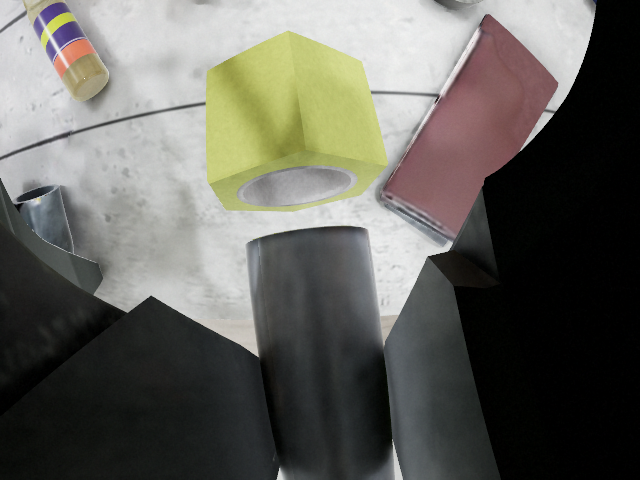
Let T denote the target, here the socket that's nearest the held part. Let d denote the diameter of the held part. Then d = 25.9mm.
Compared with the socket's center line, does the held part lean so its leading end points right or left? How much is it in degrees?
right, 1°
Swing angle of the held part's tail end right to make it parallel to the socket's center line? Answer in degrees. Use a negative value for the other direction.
1
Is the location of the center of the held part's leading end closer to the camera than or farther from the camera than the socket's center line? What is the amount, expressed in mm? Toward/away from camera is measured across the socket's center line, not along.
closer, 12.2 mm
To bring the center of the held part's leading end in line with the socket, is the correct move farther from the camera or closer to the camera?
farther
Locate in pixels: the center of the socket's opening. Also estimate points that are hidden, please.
(297, 189)
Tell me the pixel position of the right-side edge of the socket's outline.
(350, 182)
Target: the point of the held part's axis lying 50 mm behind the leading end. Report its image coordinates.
(335, 455)
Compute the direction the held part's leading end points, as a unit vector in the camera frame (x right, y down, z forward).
[-0.13, -0.98, 0.13]
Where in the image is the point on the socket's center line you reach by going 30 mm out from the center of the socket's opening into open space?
(314, 306)
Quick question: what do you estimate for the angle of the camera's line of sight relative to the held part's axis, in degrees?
82°
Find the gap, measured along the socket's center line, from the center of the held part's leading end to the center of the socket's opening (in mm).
14.8 mm
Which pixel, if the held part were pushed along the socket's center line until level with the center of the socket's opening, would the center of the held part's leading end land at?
(297, 172)
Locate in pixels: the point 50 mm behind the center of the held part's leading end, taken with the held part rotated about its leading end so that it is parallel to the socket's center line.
(340, 455)
